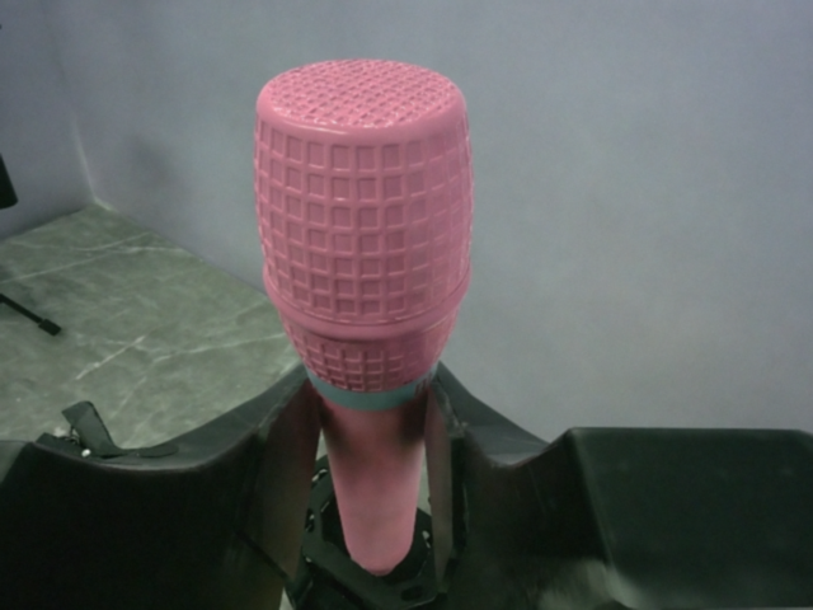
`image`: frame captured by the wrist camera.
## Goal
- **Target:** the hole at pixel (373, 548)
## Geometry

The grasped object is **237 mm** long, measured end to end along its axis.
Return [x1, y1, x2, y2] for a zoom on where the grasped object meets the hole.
[300, 460, 450, 610]
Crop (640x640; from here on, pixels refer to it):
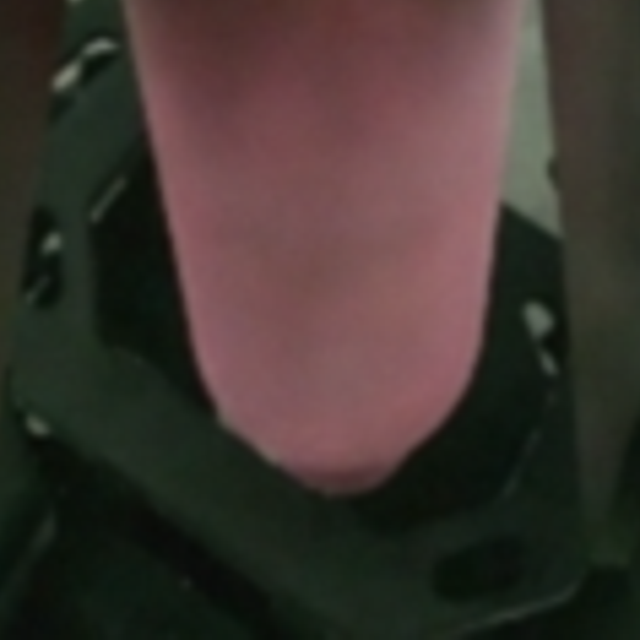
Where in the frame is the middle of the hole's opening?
[315, 376]
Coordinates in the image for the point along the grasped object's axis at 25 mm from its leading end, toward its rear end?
[340, 349]
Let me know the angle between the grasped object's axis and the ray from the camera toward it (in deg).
17
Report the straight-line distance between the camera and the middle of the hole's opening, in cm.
30.0 cm
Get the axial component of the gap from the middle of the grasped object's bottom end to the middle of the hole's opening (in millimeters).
23.5
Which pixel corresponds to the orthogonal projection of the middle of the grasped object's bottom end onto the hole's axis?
[336, 310]
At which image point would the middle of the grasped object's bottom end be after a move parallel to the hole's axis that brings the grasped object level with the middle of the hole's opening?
[321, 484]
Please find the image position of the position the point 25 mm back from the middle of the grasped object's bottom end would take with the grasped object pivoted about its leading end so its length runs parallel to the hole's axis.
[369, 348]
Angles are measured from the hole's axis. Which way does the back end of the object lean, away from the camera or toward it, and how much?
Toward the camera, 3 degrees.
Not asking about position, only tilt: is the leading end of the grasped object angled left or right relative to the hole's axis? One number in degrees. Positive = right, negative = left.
7
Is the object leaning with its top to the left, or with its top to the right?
Top to the left
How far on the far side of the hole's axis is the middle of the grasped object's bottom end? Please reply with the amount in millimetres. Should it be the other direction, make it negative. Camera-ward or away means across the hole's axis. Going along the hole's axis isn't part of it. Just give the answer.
-12.1
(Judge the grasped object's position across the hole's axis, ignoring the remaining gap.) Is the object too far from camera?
No
